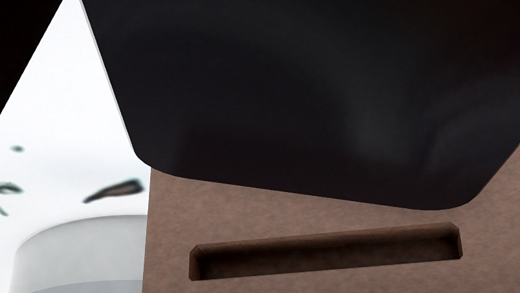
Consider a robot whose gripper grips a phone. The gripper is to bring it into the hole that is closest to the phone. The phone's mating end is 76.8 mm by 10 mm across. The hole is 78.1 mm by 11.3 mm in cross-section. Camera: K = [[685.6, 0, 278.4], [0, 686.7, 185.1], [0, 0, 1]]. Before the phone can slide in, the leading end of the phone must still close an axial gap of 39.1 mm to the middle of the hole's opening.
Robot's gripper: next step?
Swing the phone's tail end 12 degrees left and 8 degrees away from the camera, pivoting on its leading end. Twist it 9 degrees counterclockwise, as seen from its tail end. Shift the phone 2 mm left and 4 mm towards the camera. Then slide it straight in.

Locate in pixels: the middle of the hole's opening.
(320, 251)

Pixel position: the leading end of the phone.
(300, 177)

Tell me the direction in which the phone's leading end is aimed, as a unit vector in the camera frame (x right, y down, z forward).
[-0.05, 0.39, 0.92]

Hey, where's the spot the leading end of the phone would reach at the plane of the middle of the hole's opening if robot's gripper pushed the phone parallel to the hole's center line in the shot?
(322, 238)

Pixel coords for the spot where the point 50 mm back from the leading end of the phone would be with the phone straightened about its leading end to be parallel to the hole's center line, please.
(255, 47)
